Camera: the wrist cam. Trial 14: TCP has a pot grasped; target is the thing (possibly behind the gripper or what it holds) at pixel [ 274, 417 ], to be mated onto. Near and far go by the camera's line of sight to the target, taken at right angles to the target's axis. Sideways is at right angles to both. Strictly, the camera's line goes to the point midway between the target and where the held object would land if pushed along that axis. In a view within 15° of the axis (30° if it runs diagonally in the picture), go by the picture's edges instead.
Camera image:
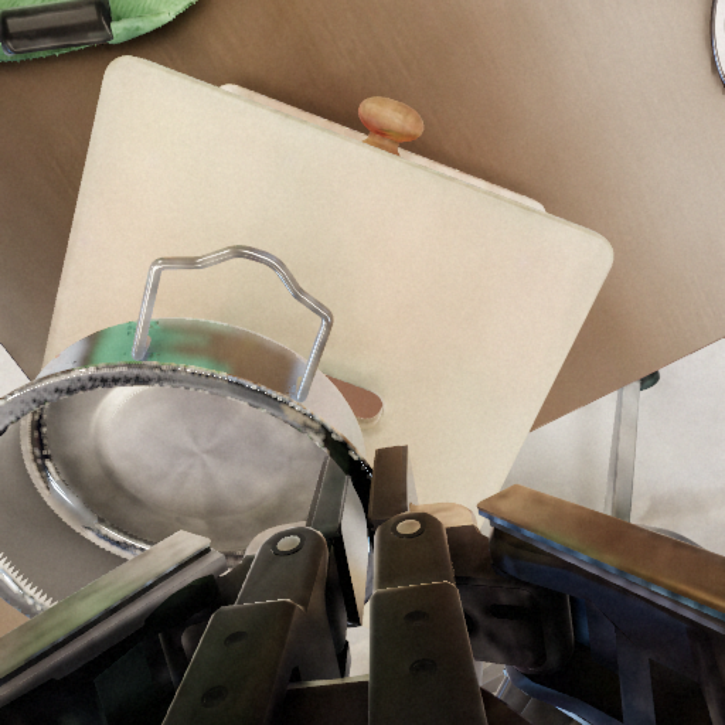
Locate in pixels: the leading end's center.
(200, 451)

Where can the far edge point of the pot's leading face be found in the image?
(141, 542)

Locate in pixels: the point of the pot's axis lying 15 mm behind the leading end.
(189, 492)

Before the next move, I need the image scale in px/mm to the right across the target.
3.2

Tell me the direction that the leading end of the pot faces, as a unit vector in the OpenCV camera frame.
[-0.01, -0.57, 0.82]

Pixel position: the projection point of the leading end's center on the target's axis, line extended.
(248, 466)

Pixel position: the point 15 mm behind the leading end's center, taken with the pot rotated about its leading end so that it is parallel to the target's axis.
(181, 479)

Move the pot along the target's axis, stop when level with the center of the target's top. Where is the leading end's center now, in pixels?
(233, 404)

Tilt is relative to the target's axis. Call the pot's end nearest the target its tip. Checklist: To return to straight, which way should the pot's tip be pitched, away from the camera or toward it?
The tip should be pitched 10° away from the camera.

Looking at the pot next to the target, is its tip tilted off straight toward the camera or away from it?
Its tip is tilted off toward the camera.

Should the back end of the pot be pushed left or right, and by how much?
Left, 13°

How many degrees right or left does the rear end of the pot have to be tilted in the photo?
13° left.

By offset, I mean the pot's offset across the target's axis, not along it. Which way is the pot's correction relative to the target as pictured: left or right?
Right

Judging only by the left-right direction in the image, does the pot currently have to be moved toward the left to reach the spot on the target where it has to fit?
No

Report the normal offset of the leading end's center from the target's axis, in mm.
13 mm
